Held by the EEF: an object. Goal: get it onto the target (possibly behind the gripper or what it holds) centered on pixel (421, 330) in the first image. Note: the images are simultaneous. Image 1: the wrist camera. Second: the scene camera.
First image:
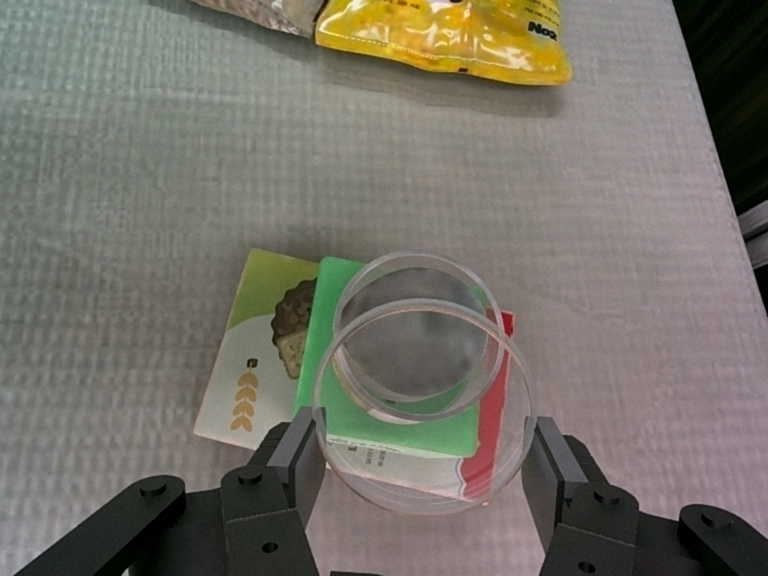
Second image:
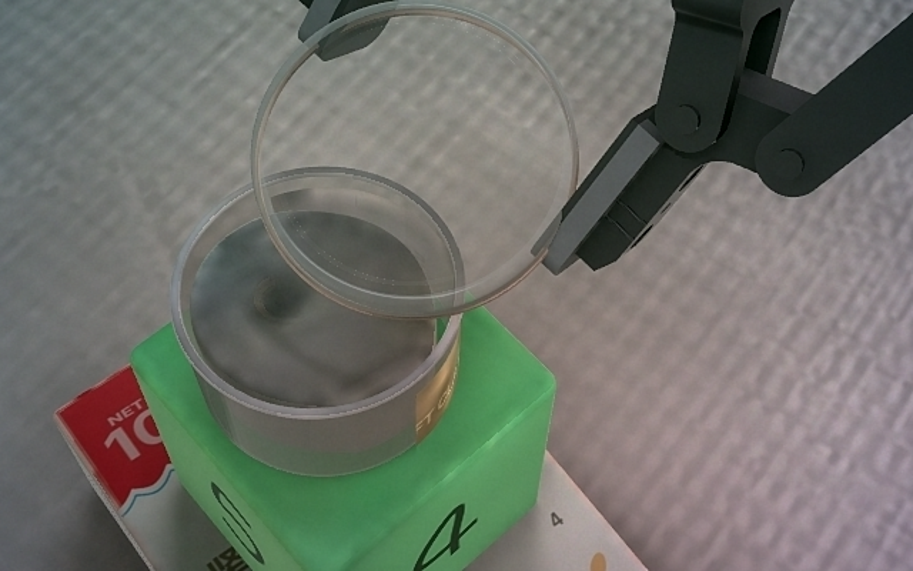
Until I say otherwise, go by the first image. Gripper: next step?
Tilt the object's tail end 10° right and 17° down in the image, pivoting on its bottom. Shift the object 4.3 mm right and 25.1 mm up in the image. Then push it straight on.
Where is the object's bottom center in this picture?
x=422, y=400
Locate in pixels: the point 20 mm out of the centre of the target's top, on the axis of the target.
x=436, y=315
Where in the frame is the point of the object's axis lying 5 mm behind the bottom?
x=423, y=393
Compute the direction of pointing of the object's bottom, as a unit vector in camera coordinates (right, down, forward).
[0.03, 0.57, 0.82]
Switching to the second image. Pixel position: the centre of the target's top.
x=318, y=282
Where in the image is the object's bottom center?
x=415, y=161
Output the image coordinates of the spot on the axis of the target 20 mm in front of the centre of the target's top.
x=309, y=225
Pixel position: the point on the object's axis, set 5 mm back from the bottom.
x=413, y=152
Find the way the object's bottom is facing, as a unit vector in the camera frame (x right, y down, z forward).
[0.04, 0.22, 0.97]
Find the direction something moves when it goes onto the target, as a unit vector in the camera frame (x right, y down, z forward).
[-0.01, 0.53, 0.85]
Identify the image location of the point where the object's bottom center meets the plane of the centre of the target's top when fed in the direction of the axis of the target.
x=416, y=215
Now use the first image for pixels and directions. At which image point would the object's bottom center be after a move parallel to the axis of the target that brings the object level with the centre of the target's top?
x=410, y=406
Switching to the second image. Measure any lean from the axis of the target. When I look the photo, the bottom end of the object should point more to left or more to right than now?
left
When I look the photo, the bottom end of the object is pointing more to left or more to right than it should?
right
